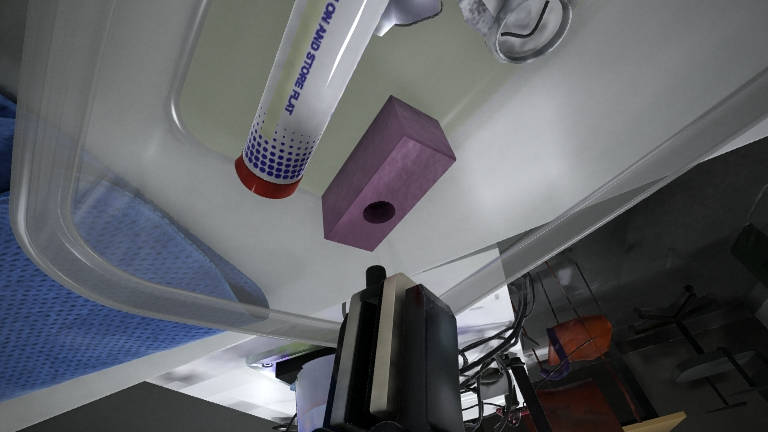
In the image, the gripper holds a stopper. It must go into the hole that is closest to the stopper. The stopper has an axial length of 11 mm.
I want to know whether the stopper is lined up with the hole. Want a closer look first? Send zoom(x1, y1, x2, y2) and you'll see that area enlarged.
zoom(270, 170, 440, 340)
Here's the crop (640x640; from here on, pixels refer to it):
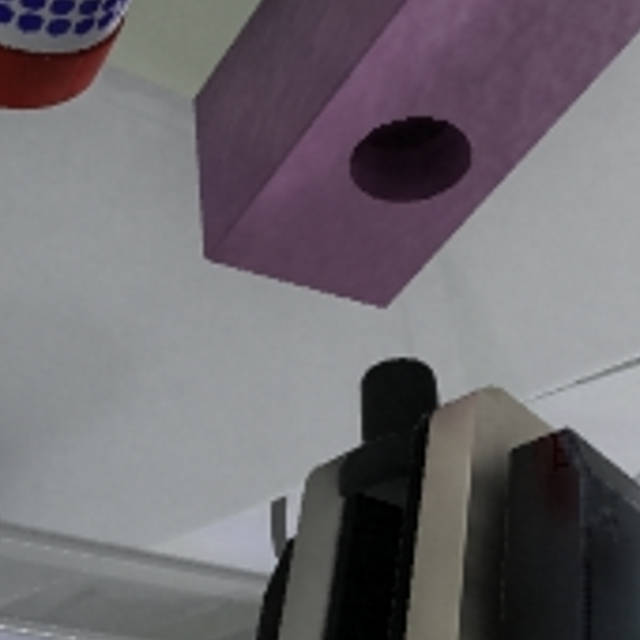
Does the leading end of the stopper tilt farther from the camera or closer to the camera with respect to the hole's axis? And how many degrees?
closer, 4.3°
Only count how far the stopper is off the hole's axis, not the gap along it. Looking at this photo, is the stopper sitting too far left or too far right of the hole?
It's sitting too far left.
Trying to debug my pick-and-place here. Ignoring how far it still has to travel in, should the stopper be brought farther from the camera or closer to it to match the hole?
Closer
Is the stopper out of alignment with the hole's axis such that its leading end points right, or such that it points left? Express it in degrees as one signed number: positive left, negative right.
-4.0
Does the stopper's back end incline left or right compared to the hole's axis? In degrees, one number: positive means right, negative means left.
-4.0
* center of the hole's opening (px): (410, 161)
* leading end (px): (396, 372)
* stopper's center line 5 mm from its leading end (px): (402, 428)
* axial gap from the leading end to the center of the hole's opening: 19.9 mm
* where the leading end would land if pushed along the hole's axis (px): (364, 191)
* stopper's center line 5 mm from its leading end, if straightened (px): (406, 425)
